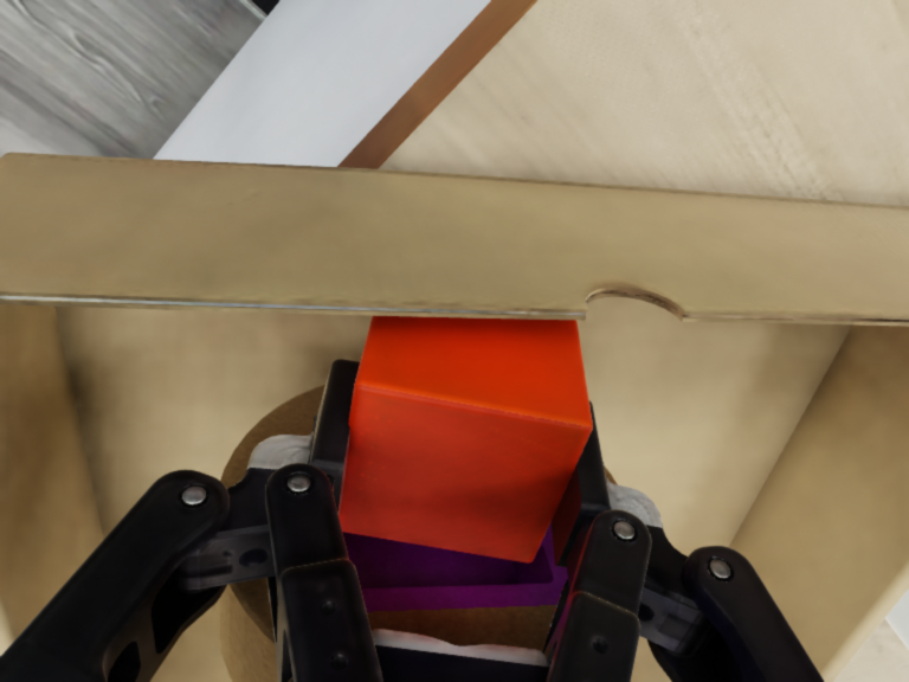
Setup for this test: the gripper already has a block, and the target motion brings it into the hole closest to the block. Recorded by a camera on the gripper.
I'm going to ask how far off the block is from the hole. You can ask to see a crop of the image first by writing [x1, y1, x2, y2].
[180, 180, 660, 660]
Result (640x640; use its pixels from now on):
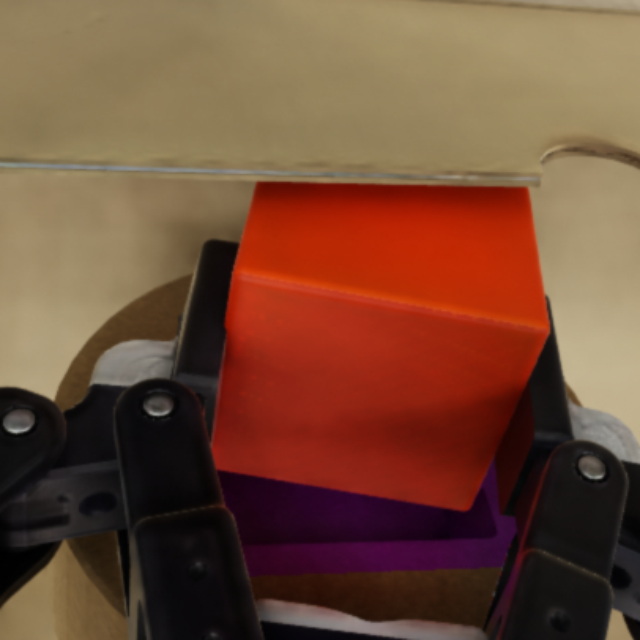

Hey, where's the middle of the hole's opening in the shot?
(340, 426)

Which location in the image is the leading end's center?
(347, 389)

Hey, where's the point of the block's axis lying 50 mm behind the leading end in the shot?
(398, 202)

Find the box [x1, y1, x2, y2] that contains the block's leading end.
[200, 284, 470, 516]

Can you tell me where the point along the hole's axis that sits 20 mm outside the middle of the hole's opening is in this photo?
(356, 357)

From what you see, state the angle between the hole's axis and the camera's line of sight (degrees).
43.6 degrees

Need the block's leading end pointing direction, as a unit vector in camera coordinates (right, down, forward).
[-0.19, 0.78, 0.60]

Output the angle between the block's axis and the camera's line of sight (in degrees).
43.0 degrees

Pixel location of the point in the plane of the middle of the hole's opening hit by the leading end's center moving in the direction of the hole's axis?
(343, 408)

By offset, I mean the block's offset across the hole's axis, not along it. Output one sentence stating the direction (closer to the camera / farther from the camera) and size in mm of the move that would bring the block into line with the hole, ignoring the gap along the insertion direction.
Move it 5.4 mm closer to the camera.

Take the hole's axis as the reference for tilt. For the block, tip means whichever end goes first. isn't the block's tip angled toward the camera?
no

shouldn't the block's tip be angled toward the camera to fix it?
yes

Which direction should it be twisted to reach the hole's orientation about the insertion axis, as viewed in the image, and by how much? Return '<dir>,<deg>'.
counterclockwise,11.9

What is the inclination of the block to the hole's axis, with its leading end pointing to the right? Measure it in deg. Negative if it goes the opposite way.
-1.5

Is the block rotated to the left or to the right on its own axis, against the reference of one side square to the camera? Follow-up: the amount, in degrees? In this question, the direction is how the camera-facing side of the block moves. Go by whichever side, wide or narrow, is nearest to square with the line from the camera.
right, 7.4 degrees
